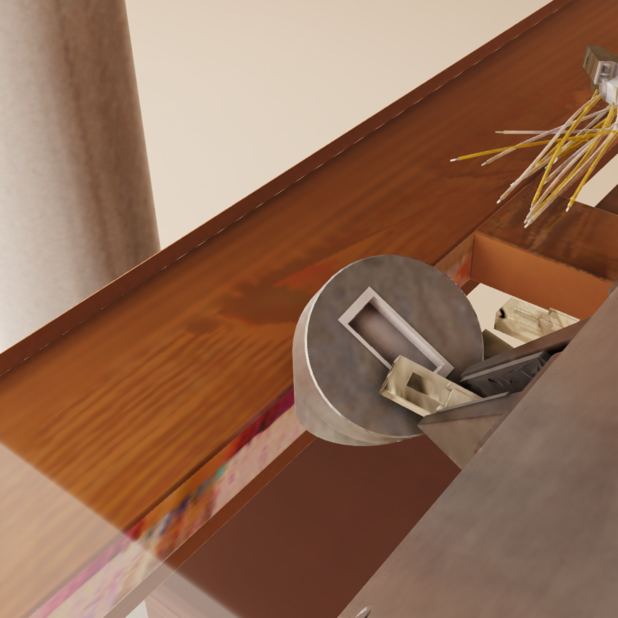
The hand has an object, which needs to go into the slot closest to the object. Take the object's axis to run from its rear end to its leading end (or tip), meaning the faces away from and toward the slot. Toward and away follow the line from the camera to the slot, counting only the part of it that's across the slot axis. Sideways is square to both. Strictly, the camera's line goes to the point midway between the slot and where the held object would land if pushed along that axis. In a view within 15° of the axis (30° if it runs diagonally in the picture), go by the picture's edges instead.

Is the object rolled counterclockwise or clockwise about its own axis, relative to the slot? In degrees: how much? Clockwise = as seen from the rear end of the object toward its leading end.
16 degrees counterclockwise
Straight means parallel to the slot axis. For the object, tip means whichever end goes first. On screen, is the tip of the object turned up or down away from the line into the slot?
down
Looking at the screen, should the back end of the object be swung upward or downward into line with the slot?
downward
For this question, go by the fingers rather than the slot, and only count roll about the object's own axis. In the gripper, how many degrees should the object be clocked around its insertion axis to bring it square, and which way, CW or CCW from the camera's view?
16° CW
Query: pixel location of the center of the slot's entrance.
[396, 344]
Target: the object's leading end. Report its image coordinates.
[430, 399]
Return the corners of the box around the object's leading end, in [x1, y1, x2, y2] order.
[378, 360, 480, 438]
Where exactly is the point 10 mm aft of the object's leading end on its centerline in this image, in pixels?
[439, 392]
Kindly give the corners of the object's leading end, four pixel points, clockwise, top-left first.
[394, 360], [480, 405], [466, 438], [378, 393]
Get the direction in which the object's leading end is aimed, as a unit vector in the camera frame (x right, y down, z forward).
[-0.14, 0.27, 0.95]
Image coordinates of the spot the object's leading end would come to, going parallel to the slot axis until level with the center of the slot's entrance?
[422, 402]
